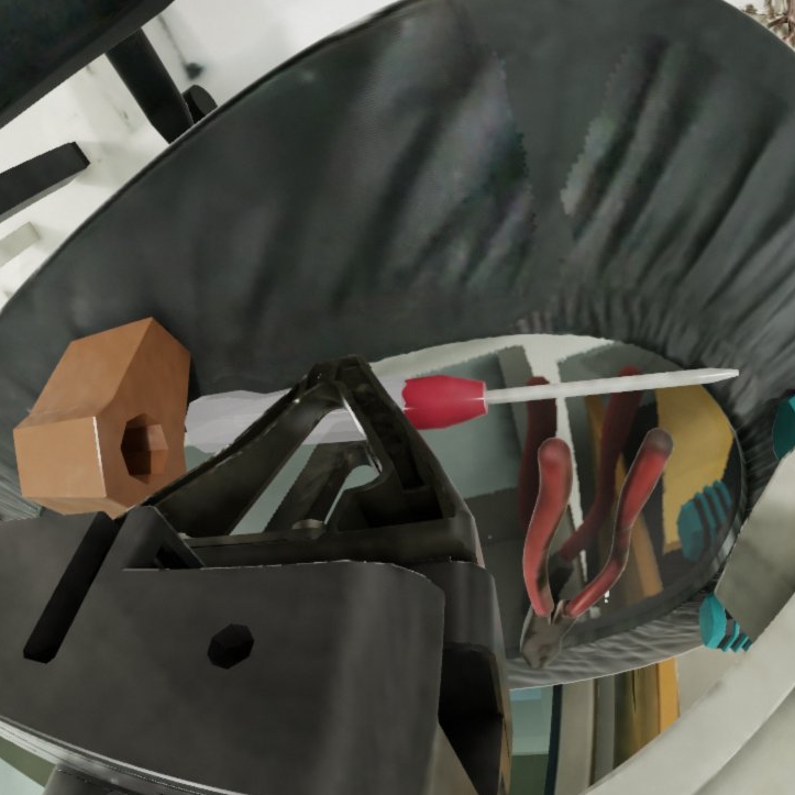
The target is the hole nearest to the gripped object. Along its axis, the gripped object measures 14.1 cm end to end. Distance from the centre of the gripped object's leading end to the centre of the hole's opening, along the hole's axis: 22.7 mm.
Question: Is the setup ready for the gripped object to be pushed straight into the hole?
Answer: Not yet. Swing the gripped object's rear end 6° away from the viewer, pivoting on its leading end. Move the gripped object 5.6 mm toward the bottom of the picture. Then push it straight in.
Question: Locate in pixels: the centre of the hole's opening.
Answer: [145, 448]
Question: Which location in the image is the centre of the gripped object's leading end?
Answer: [198, 424]
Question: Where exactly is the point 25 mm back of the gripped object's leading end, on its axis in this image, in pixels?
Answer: [269, 418]
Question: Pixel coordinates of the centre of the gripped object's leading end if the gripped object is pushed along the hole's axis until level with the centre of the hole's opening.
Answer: [142, 431]
